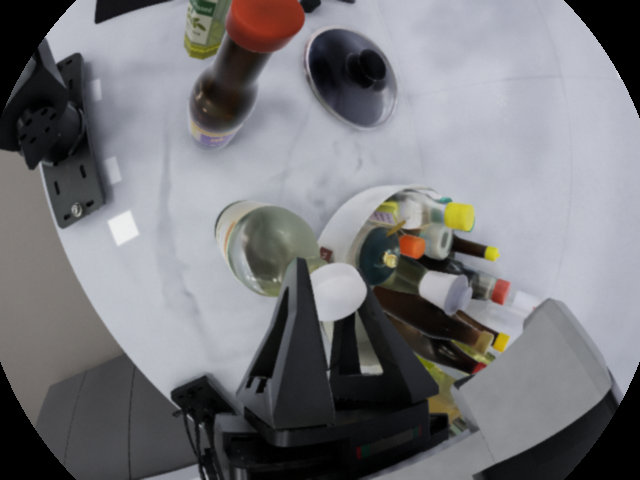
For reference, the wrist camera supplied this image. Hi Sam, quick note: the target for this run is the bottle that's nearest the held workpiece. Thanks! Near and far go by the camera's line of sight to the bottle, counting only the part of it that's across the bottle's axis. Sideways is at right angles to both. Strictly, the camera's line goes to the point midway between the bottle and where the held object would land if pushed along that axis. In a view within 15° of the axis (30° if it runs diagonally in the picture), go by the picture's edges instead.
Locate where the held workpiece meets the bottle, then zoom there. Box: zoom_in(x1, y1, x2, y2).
zoom_in(300, 230, 400, 330)
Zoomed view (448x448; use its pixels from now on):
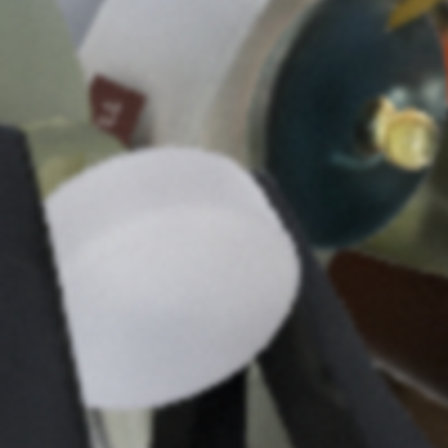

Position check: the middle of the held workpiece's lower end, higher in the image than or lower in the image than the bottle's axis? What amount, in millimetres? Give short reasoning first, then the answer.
Leading end at (137, 250), bottle at (77, 234)
Gap along the axis ≈ 12.4 mm
Pushed straight on, it lands at (82, 215)
Its miss has a component of 19.2 px toward the top of the picture
Scale that way ≈ 8.04 px/mm
Offset = 19.2 / 8.04 = 2.4 mm
So: 2.4 mm higher

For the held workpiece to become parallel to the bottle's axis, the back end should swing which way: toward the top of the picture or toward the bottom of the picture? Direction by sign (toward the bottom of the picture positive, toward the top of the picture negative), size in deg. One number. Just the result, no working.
-24

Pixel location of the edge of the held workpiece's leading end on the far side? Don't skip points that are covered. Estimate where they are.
(216, 301)

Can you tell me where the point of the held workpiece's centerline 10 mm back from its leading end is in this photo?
(164, 312)

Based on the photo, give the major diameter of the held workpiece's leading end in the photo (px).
270

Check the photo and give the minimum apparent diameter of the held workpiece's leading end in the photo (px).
185

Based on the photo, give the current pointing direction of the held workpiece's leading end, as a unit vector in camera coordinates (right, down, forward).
[-0.26, -0.52, 0.81]

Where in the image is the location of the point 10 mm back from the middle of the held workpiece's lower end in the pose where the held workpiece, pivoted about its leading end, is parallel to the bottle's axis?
(189, 283)
